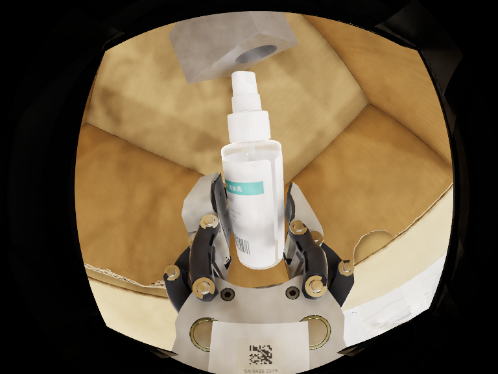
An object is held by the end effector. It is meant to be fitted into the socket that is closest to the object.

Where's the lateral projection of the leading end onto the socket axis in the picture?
x=260, y=64
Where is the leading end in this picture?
x=243, y=73
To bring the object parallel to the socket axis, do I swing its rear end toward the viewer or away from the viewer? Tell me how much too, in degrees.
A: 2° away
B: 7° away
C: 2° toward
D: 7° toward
B
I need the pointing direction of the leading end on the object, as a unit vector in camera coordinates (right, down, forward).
[-0.10, -0.93, -0.34]
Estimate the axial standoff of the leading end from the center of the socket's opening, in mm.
7
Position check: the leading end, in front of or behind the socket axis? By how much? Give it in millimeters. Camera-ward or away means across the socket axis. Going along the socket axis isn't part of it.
Can't tell exactly from this view: probably between 3 mm behind and 13 mm behind. I'd look again from closer, or from another side.
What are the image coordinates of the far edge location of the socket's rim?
x=257, y=59
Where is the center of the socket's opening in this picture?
x=256, y=54
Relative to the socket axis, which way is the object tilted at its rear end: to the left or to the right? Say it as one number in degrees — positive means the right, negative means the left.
-15
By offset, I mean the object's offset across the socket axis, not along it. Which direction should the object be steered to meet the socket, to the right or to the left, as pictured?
It should be steered to the right.
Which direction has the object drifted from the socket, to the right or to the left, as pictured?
It has drifted to the left.
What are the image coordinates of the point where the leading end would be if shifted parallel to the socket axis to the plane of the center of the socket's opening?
x=239, y=63
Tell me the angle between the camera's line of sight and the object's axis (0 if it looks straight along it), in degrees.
72
